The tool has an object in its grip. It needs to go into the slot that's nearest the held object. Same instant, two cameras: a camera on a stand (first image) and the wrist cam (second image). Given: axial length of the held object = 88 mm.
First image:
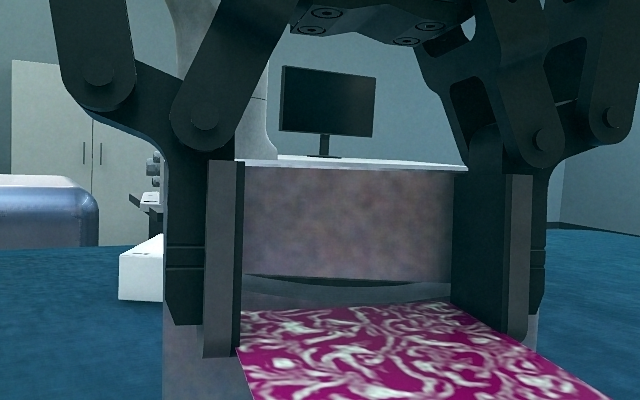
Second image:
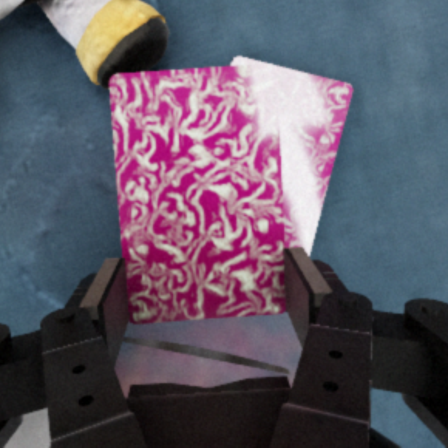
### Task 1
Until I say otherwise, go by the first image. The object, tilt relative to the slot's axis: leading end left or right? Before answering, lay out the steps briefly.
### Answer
Leading end at x=341, y=306
30 mm back along its center line: x=390, y=353
If it were straight, that would be at x=348, y=353
The difference has a component of 41.3 px right
At about 5.31 px/mm, that's 41.3 / 5.31 = 7.8 mm
Its tail end leans asin(7.8 / 30) = 15° that way, so its leading end points left
So: left
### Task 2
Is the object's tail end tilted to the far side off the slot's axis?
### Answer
yes
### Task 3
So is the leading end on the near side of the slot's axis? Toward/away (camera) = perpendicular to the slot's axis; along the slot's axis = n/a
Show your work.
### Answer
The first image: leading end at x=341, y=306, slot at x=338, y=290
The second image: leading end at x=208, y=318, slot at x=202, y=352
Let g be the gap along the axis, d the offset away from the first image's camera, and s the offset to the right in the first image
s ≈ 0.2 mm
In the first image it looks 4.0 mm out along the axis: 0.26 g + 0.97 d = 4.0
In the second image it looks 11.2 mm out along the axis: 0.89 g + 0.44 d - 0.14 s = 11.2
Solving: g = 12.2 mm, d = 0.9 mm
So: no
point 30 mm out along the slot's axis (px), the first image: x=343, y=327
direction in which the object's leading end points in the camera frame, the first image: [-0.27, -0.11, 0.96]
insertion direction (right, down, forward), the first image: [-0.01, -0.10, 1.00]
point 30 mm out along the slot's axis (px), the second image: x=219, y=271
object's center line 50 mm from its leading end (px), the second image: x=199, y=179
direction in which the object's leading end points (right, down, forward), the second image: [0.06, 0.99, 0.08]
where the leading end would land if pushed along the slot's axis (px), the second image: x=201, y=351
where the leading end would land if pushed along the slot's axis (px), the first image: x=339, y=293
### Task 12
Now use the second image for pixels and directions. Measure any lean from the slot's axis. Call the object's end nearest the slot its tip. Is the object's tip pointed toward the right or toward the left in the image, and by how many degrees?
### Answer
Toward the right, 15°
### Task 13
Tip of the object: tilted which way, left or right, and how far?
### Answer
15° to the right
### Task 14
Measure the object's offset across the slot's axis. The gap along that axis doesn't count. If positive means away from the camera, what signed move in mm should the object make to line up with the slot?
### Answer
-0.8 mm
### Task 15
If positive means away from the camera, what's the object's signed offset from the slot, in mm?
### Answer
+0.8 mm
